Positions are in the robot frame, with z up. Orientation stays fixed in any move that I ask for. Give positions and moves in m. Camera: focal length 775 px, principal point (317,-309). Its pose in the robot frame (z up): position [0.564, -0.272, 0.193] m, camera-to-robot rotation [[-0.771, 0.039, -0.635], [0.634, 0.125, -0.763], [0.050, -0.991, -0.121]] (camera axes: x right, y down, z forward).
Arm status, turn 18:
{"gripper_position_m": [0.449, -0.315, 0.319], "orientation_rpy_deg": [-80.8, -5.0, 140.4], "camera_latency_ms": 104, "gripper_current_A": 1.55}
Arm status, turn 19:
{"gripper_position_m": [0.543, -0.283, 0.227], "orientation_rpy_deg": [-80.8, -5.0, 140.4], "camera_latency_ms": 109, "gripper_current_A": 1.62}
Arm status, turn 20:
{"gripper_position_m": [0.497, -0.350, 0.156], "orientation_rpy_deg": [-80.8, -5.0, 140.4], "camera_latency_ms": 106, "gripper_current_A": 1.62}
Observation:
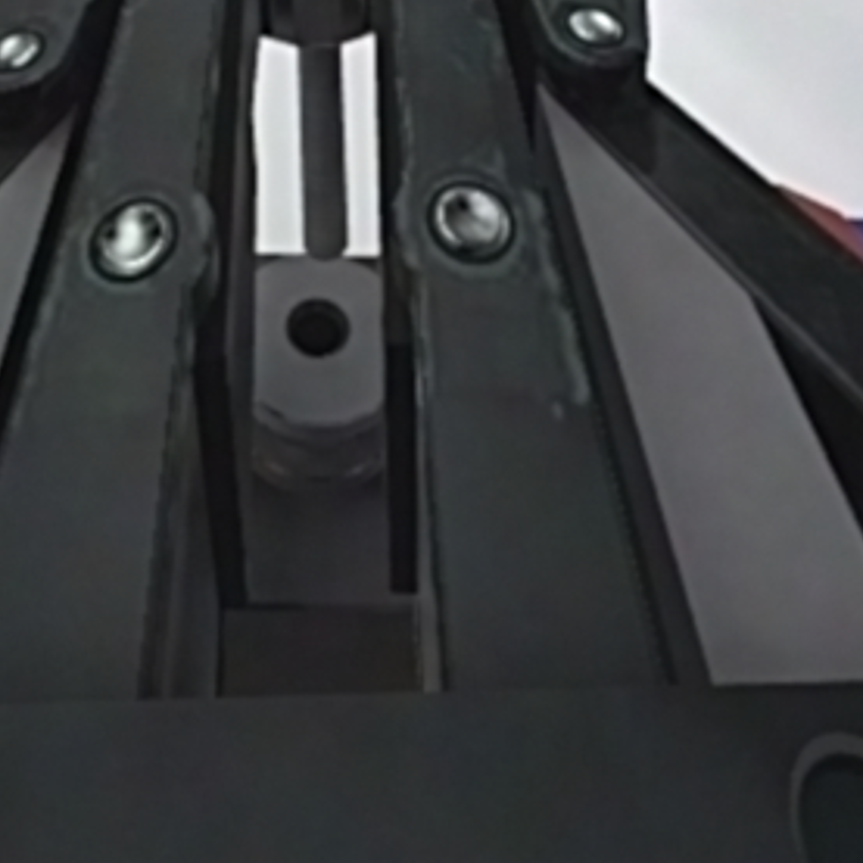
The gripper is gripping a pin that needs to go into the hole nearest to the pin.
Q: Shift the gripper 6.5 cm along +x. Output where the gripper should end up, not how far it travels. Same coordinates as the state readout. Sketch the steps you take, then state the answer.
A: Now at [0.497, -0.350, 0.156]
Move by [0.065, 0.000, 0.000]
x: 0.497 + 0.065 = 0.562
y: -0.350 + 0.000 = -0.350
z: 0.156 + 0.000 = 0.156
Answer: [0.562, -0.350, 0.156]

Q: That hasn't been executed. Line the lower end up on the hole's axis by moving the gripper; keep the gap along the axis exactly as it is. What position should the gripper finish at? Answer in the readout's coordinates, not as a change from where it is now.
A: [0.496, -0.352, 0.156]

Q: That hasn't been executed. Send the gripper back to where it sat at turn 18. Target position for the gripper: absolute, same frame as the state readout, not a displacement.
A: [0.449, -0.315, 0.319]
